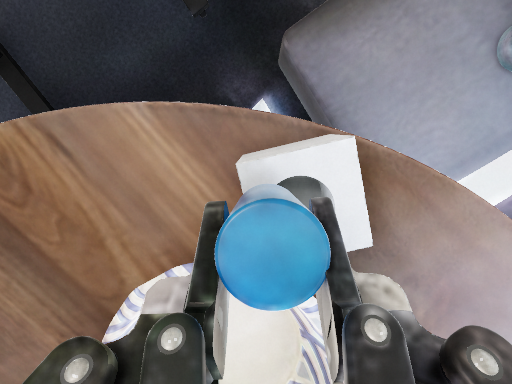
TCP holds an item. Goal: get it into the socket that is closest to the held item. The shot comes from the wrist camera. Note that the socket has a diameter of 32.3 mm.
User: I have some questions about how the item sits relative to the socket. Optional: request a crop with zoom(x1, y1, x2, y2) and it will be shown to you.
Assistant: zoom(130, 140, 330, 340)
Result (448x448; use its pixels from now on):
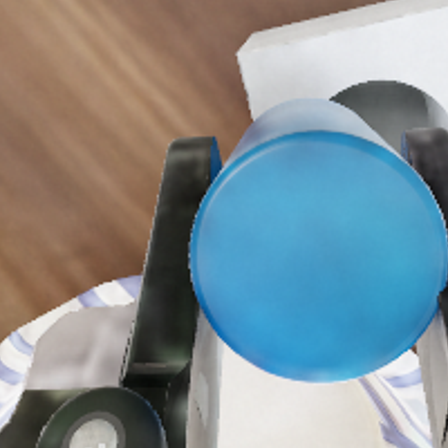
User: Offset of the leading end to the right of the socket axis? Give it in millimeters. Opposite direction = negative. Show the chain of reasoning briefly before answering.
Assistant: Leading end at (308, 169), socket at (380, 156)
Gap along the axis ≈ 5.0 mm
Pushed straight in, it lands at (308, 162)
Its miss has a component of 71.6 px left
Scale that way ≈ 4.86 px/mm
Offset = 71.6 / 4.86 = 14.7 mm
Answer: -14.7
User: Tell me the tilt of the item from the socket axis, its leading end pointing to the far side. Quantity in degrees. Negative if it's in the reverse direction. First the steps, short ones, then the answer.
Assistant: If it were straight, the item would be seen about 16° from end-on
It's seen about 10° from end-on
Its tail end leans 16 - 10 = 6° to the near side, so its leading end points to the far side
Answer: 6
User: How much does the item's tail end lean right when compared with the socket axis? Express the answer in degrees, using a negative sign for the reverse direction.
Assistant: 2
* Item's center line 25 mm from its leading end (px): (311, 195)
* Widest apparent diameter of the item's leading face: 146 px
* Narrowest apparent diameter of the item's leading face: 142 px
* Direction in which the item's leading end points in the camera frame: [0.02, -0.09, 1.00]
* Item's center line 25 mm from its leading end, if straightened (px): (310, 212)
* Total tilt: 6°
